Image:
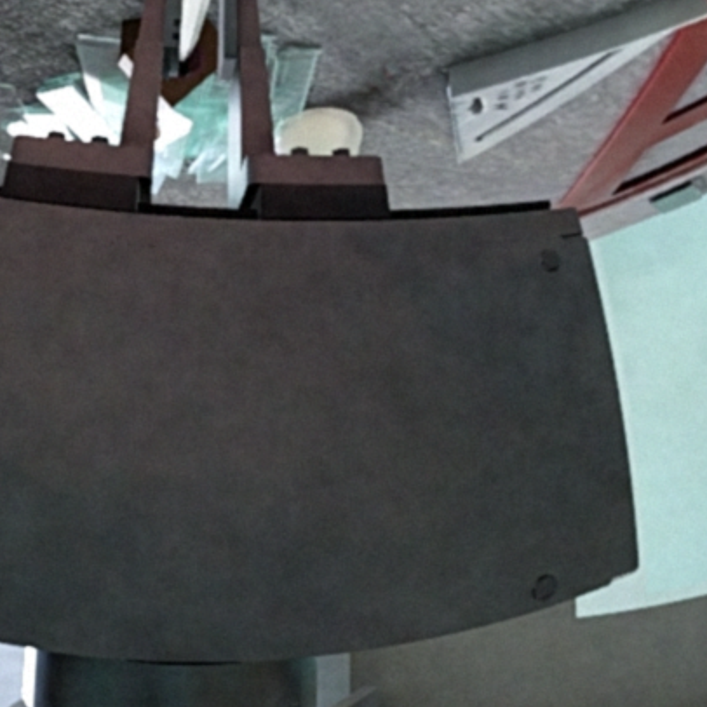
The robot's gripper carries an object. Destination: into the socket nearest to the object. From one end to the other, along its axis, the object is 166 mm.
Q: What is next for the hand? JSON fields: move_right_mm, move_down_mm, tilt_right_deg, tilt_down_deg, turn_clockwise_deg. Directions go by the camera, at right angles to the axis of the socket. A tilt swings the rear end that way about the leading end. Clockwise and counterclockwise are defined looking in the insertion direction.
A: {"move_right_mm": 1.4, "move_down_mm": 2.1, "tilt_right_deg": 5, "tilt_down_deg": 9, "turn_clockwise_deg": 0}

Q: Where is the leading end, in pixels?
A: [180, 52]

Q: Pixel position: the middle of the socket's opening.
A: [183, 58]

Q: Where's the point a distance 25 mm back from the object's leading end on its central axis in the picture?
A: [184, 35]

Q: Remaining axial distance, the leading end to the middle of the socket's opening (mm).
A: Can't tell exactly from nearly end-on: about 0 to 21 mm. A side view would settle it.

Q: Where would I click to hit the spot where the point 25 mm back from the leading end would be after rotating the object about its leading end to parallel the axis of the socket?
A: [189, 45]

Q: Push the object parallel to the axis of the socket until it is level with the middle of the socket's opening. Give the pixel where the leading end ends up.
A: [180, 53]
